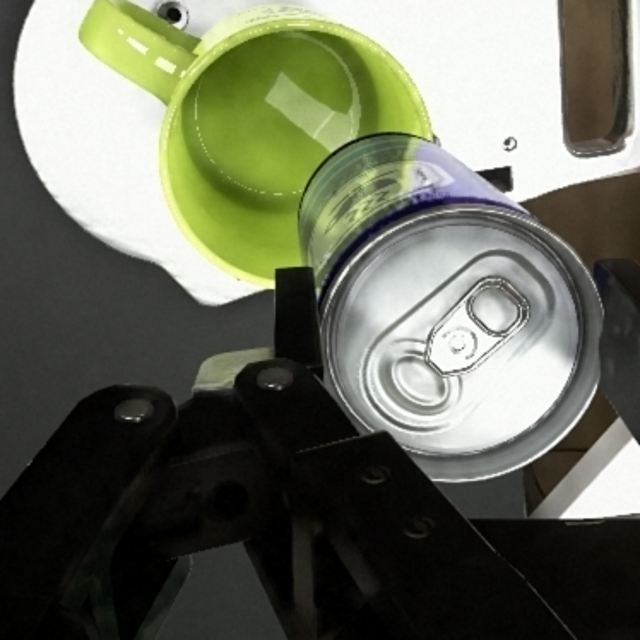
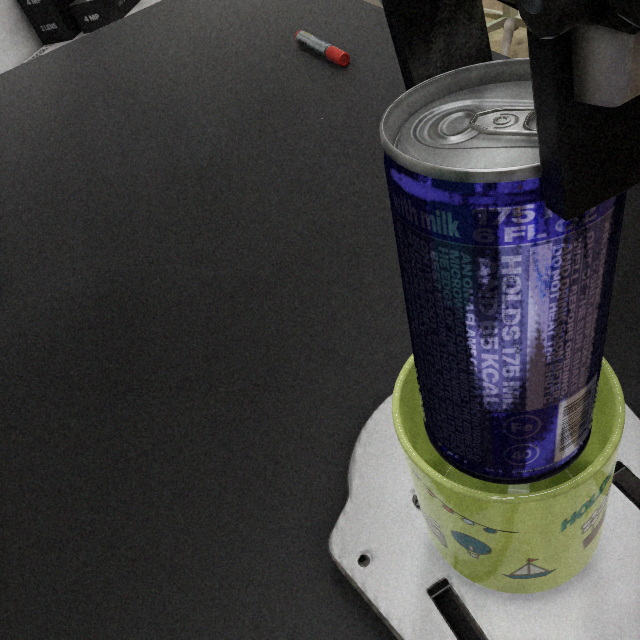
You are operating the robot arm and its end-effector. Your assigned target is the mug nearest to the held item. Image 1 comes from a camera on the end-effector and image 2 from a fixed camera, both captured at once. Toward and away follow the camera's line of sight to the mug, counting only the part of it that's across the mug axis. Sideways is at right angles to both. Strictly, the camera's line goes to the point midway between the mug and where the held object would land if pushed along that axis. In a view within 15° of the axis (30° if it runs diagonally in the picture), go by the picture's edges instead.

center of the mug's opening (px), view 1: (298, 161)
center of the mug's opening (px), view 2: (501, 396)
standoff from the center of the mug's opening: 27.5 mm
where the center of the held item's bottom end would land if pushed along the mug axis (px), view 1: (372, 197)
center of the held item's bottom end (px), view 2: (504, 415)
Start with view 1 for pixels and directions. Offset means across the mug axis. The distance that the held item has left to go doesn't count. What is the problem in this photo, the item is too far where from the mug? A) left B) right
B
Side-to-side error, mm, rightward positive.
15.3 mm
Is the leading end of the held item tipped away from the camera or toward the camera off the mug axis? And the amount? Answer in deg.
5° away
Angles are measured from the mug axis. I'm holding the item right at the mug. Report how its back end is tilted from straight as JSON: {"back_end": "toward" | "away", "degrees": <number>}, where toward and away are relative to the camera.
{"back_end": "toward", "degrees": 5}
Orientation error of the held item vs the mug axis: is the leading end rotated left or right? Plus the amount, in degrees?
1° right
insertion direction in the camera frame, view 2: [0.25, 0.66, 0.70]
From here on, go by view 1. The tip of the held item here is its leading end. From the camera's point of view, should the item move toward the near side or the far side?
Toward the near side.
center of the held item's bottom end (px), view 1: (387, 222)
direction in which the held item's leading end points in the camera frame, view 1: [-0.02, -0.26, 0.97]
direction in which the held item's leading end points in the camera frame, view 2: [0.21, 0.73, 0.66]
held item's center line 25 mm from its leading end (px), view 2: (503, 362)
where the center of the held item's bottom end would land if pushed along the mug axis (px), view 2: (507, 457)
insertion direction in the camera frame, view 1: [-0.08, -0.33, 0.94]
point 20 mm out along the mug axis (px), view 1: (304, 177)
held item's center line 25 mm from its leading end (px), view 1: (399, 243)
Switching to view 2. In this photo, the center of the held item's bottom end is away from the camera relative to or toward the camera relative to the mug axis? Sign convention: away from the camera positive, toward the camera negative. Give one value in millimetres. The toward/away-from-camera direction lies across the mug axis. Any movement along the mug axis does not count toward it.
-26.3
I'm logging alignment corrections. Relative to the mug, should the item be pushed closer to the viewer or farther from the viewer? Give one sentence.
It should be pushed farther from the viewer.
